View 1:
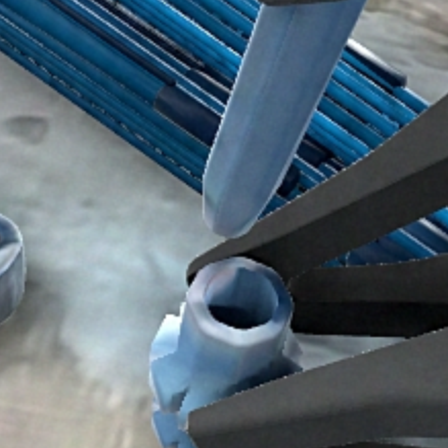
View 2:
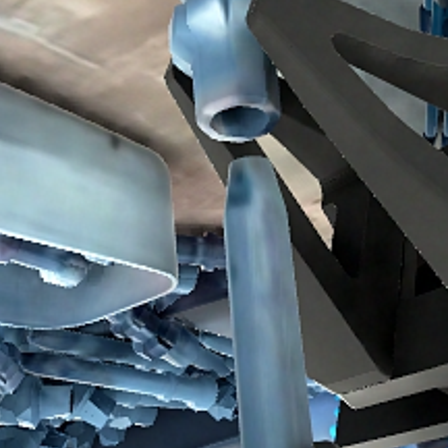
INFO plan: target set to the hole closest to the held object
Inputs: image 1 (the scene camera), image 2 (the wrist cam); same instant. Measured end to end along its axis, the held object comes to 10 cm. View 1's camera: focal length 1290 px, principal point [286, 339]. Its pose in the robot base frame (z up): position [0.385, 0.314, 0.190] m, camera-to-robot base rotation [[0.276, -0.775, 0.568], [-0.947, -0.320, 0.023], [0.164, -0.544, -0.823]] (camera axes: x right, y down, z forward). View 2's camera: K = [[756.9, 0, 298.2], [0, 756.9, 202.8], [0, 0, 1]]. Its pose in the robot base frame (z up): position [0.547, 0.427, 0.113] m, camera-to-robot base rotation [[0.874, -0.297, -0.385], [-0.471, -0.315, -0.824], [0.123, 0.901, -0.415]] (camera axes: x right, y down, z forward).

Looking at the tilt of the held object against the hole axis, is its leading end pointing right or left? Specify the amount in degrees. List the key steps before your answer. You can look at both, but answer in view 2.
Leading end at [249, 163]
30 mm back along its center line: [268, 347]
If it were straight, that would be at [269, 341]
The difference has a component of 1.9 px left
At about 6.65 px/mm, that's 1.9 / 6.65 = 0.3 mm
Its tail end leans asin(0.3 / 30) = 1° that way, so its leading end points right
=> right, 1°

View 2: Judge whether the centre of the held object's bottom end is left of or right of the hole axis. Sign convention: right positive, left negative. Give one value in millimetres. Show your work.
Leading end at [249, 163], hole at [239, 121]
Gap along the axis ≈ 11.7 mm
Pushed straight in, it lands at [243, 103]
Its miss has a component of 5.5 px right
Scale that way ≈ 5.75 px/mm
Offset = 5.5 / 5.75 = 1.0 mm
=> 1.0

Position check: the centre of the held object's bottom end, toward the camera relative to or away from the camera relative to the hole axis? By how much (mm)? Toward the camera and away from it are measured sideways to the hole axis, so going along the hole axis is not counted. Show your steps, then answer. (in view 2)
View 2: leading end at [249, 163], hole at [239, 121]
View 1: leading end at [227, 216], hole at [241, 298]
Let g be the gap along the axis, d the offset away from view 2's camera, and s the offset to the right in view 2
s ≈ 1.0 mm
In view 2 it looks 6.9 mm out along the axis: 0.86 g + 0.52 d = 6.9
In view 1 it looks 10.3 mm out along the axis: 0.59 g - 0.47 d + 0.66 s = 10.3
Solving: g = 11.6 mm, d = -5.9 mm
=> toward, 5.9 mm

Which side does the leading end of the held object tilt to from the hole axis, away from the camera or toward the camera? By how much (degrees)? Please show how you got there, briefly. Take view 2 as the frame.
If it were straight, the held object would be seen about 62° from end-on
It's seen about 70° from end-on
Its tail end leans 70 - 62 = 8° away from the camera, so its leading end points toward the camera
=> toward, 8°

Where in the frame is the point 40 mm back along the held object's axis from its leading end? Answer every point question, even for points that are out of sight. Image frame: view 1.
[308, 23]

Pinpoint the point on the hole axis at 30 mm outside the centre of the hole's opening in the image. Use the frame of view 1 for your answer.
[274, 156]

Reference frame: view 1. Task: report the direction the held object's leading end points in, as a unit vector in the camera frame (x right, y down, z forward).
[-0.26, 0.44, 0.86]

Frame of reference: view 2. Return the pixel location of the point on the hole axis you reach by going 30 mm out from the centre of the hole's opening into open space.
[256, 281]

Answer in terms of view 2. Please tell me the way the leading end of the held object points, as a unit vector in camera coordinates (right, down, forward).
[-0.11, -0.95, 0.28]

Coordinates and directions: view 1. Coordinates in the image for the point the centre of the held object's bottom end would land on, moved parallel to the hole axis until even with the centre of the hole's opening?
[217, 267]

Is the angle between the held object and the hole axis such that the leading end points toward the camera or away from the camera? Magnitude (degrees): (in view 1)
away, 5°
